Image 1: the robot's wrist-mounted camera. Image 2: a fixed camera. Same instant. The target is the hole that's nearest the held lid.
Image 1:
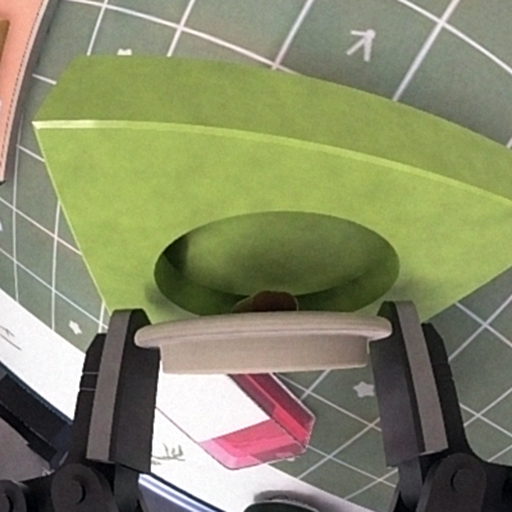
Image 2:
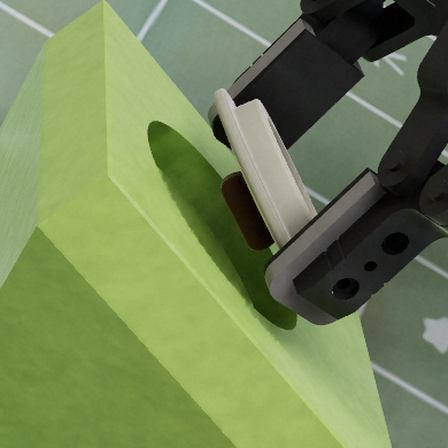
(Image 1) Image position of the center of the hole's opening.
(277,286)

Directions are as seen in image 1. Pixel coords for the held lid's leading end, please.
(261,297)

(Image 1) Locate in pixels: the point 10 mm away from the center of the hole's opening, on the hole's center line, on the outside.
(278,322)

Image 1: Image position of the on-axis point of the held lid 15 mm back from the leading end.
(264,358)

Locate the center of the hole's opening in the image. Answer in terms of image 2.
(223,224)

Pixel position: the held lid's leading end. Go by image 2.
(234,218)

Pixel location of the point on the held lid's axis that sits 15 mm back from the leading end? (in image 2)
(289,191)

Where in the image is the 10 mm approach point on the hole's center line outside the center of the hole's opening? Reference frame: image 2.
(256,202)

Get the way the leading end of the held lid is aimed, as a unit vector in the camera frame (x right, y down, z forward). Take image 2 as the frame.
[-0.90, 0.43, 0.04]

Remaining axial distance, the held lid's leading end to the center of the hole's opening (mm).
4 mm

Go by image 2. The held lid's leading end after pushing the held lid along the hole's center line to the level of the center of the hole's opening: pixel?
(220,227)

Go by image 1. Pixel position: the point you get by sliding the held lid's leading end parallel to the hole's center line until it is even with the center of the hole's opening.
(261,281)

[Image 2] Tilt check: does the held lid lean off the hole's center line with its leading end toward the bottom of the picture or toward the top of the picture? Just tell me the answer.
Up

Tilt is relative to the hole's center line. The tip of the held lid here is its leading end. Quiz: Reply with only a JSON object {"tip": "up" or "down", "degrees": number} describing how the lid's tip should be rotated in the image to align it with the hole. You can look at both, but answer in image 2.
{"tip": "down", "degrees": 9}

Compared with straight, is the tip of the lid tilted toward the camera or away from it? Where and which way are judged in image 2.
The tip is tilted 8° toward the camera.

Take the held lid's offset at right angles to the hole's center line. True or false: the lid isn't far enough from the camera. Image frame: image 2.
True

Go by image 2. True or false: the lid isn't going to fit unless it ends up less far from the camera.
False

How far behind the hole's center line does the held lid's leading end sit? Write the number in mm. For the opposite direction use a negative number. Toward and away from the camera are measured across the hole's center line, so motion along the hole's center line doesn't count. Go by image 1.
-3

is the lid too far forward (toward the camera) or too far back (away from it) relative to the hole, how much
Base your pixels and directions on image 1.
too far forward, 3 mm
